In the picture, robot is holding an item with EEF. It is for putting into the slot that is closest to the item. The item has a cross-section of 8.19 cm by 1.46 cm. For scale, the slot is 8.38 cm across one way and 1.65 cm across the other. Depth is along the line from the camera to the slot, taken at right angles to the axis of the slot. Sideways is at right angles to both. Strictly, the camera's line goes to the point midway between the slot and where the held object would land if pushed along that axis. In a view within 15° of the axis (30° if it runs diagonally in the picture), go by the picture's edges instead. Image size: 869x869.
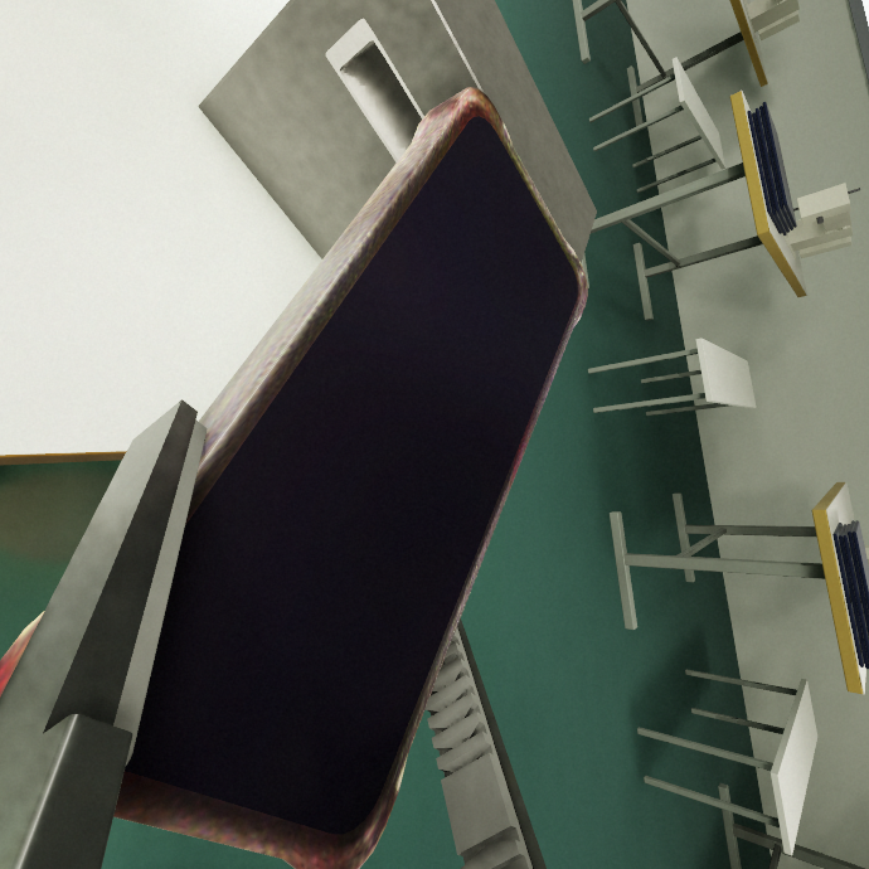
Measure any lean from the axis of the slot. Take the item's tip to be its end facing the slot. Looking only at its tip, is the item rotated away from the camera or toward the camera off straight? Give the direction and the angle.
Toward the camera, 9°
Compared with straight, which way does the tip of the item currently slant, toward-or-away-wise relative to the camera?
Toward the camera
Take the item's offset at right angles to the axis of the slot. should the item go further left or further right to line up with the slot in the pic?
further left
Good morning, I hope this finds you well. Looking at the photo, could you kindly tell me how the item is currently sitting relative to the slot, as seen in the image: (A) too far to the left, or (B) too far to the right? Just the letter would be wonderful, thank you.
B
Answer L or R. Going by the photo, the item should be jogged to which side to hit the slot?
L
